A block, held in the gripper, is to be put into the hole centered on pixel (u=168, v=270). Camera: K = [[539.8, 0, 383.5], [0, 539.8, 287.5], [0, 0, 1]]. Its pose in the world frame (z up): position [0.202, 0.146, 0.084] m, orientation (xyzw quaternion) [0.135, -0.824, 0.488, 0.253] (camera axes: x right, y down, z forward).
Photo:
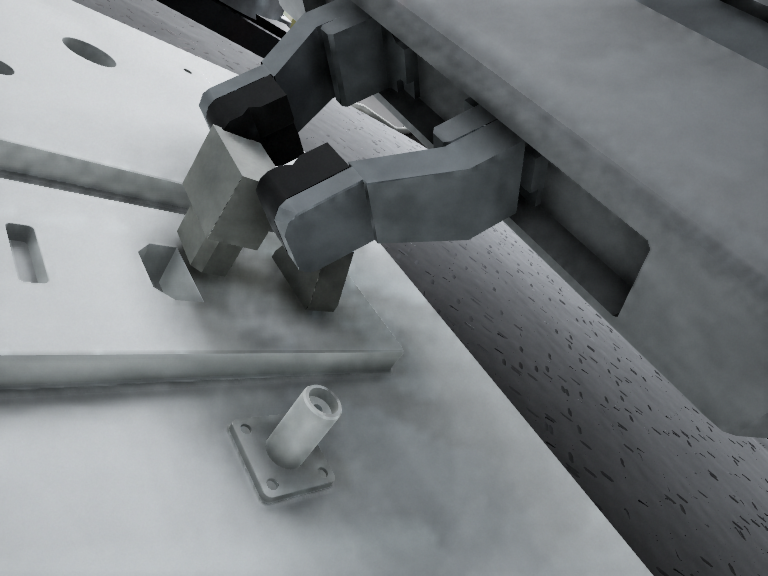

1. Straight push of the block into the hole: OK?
Not yet. Shift the block 3.9 mm left and 9.0 mm toward the camera. Then slide it straight in.
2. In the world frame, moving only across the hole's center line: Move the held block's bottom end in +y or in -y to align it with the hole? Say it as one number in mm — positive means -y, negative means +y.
-9.2
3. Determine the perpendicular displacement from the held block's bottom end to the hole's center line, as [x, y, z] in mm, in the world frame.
[3.4, 9.2, 0.0]
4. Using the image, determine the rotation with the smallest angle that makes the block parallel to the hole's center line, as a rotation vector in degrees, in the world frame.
[0, 1, 0]
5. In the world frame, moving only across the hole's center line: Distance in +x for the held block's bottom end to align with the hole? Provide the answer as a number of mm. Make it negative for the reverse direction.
3.4
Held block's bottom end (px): (199, 250)
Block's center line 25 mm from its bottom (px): (249, 162)
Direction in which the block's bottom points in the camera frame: [-0.56, 0.73, 0.39]
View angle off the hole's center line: 57 deg
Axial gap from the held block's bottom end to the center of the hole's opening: 2.8 mm
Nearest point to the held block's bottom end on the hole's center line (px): (173, 261)
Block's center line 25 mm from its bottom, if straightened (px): (247, 162)
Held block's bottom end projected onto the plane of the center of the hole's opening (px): (194, 259)
